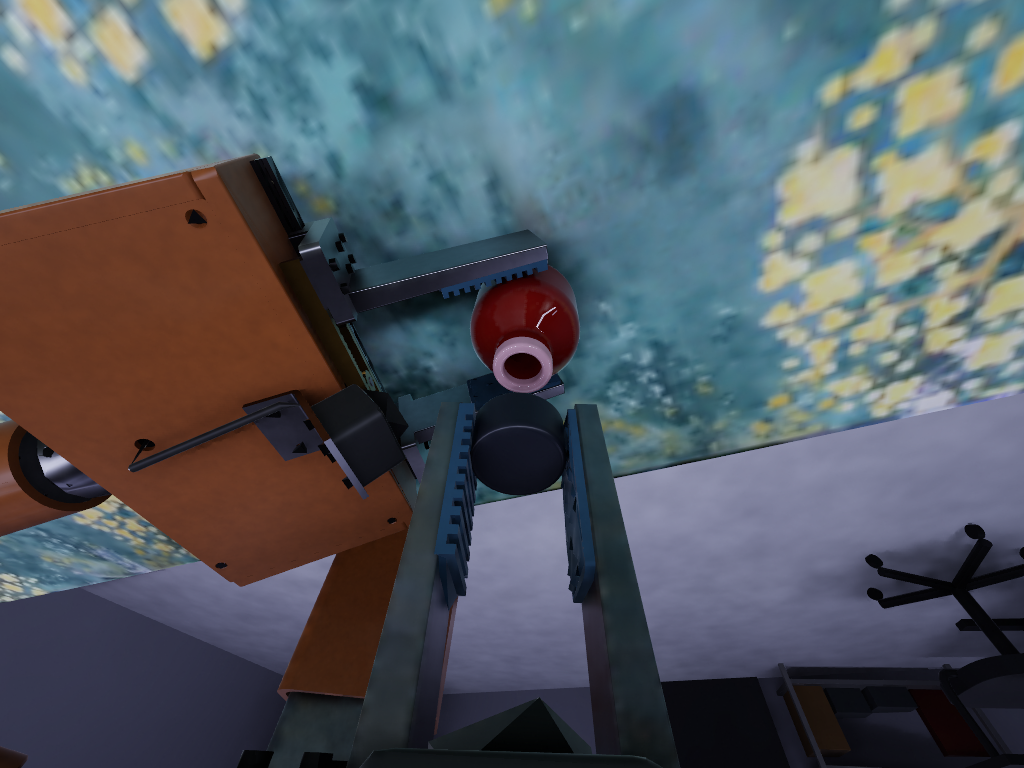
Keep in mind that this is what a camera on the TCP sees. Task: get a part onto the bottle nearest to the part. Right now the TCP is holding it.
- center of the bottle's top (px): (522, 370)
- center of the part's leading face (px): (518, 429)
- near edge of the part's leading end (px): (520, 391)
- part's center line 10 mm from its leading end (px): (517, 453)
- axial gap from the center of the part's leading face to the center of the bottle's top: 32.7 mm
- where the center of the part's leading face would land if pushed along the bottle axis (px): (522, 363)
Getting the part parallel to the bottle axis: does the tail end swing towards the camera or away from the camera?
away
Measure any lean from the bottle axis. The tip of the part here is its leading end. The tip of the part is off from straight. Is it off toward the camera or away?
away
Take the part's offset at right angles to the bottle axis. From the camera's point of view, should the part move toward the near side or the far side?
Toward the far side.
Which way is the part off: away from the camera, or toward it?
toward
